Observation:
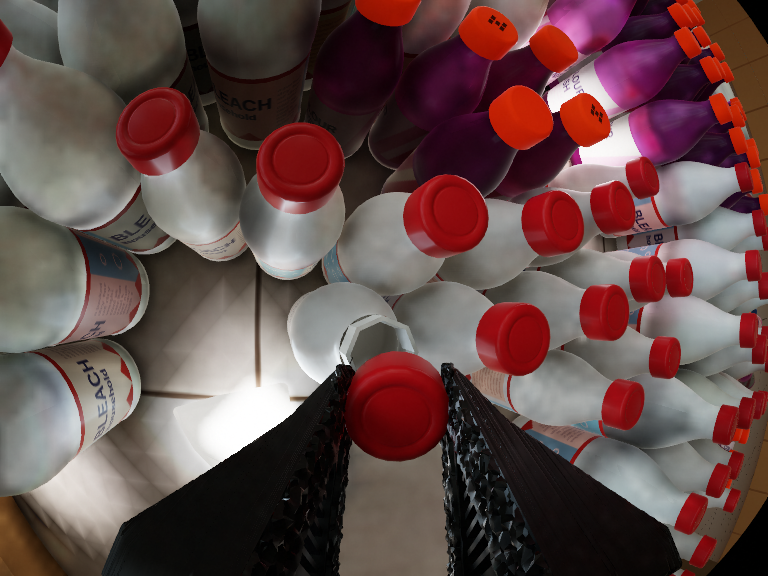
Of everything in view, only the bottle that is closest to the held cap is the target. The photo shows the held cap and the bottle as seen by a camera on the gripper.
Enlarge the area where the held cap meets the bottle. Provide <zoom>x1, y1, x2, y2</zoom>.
<zoom>270, 260, 520, 510</zoom>
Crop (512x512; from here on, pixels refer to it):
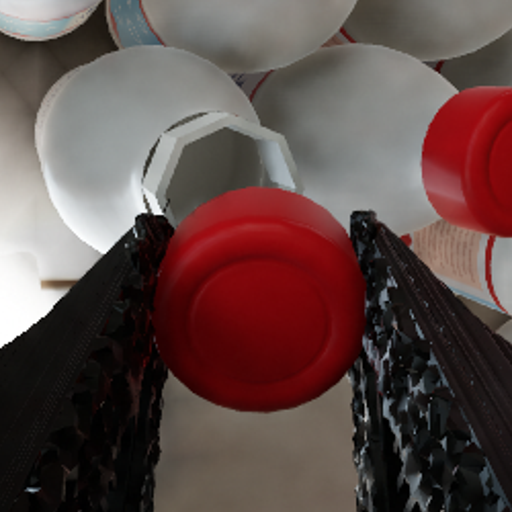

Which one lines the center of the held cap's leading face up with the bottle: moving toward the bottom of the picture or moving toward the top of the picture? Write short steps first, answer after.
Leading end at [259, 283], bottle at [232, 192]
Gap along the axis ≈ 8.5 mm
Pushed straight on, it lands at [241, 269]
Its miss has a component of 77.6 px toward the bottom of the picture
Scale that way ≈ 6.26 px/mm
Offset = 77.6 / 6.26 = 12.4 mm
=> up

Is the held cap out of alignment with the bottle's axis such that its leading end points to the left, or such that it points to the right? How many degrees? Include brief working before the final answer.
Leading end at [259, 283]
10 mm back along its center line: [259, 311]
If it were straight, that would be at [285, 302]
The difference has a component of 24.2 px to the left
At about 7.15 px/mm, that's 24.2 / 7.15 = 3.4 mm
Its back end leans asin(3.4 / 10) = 20° that way, so its leading end points to the right
=> 20° right

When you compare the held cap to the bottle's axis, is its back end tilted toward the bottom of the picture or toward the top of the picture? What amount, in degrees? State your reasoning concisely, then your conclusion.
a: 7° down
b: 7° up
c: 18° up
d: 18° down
Leading end at [259, 283]
10 mm back along its center line: [259, 311]
If it were straight, that would be at [285, 302]
The difference has a component of 8.2 px toward the bottom of the picture
At about 7.08 px/mm, that's 8.2 / 7.08 = 1.2 mm
Its back end leans asin(1.2 / 10) = 7° that way, so its leading end points toward the top of the picture
=> a

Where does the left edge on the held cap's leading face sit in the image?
[159, 277]

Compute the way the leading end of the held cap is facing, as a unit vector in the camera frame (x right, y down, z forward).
[0.04, -0.06, 1.00]

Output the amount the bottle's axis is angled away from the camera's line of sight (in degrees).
19

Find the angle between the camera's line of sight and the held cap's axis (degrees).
23

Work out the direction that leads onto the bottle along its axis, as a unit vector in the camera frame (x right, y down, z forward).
[-0.30, 0.05, 0.95]
